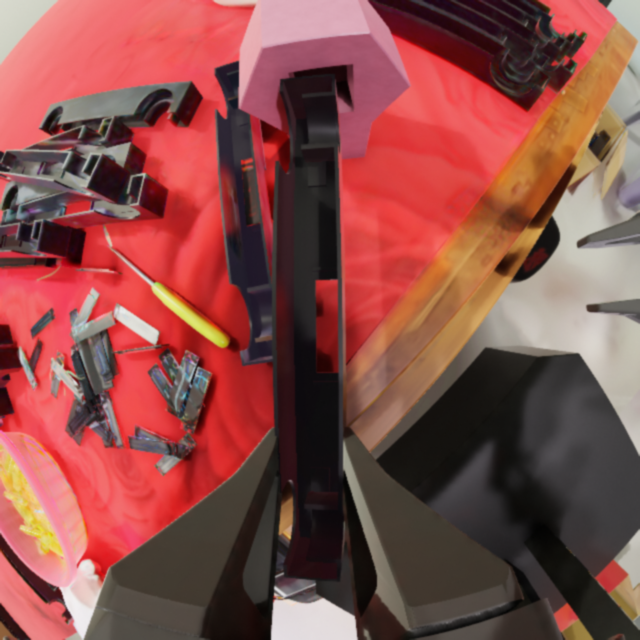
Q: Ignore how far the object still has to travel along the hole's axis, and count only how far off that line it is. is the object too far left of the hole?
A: yes
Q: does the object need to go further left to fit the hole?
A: no
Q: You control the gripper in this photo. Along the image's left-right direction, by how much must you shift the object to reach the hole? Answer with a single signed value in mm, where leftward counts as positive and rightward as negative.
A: -5.4 mm
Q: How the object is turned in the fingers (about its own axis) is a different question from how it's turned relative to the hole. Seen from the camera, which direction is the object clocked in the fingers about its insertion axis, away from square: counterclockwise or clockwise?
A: counterclockwise
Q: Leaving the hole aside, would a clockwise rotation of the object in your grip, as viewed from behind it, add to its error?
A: No
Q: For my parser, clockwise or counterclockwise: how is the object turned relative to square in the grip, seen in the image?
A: counterclockwise
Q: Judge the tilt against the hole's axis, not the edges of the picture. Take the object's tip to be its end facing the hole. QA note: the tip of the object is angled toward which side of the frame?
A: Right
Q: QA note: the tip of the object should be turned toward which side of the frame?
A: Left
